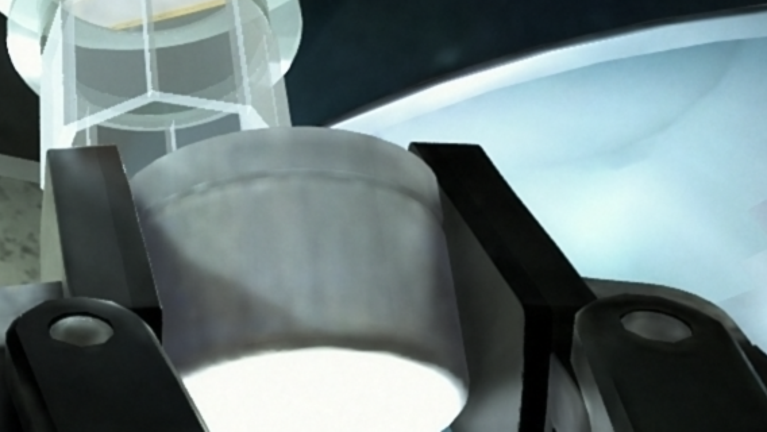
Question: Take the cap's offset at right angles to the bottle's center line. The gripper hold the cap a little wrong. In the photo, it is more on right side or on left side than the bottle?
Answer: Right side
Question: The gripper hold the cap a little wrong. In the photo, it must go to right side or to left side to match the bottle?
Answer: Left side
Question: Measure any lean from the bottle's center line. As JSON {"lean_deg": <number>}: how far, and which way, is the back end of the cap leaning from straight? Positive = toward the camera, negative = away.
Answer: {"lean_deg": -12}
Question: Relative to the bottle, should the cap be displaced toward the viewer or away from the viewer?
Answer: Away from the viewer
